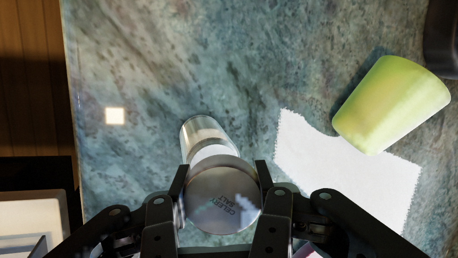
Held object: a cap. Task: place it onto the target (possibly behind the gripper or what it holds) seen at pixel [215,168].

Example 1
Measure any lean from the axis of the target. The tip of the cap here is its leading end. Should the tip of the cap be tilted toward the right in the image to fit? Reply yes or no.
no

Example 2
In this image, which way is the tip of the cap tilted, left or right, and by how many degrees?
Right, 12.1 degrees

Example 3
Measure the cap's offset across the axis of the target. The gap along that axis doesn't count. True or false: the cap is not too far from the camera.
True

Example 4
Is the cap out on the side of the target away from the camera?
No

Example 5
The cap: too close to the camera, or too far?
Too close
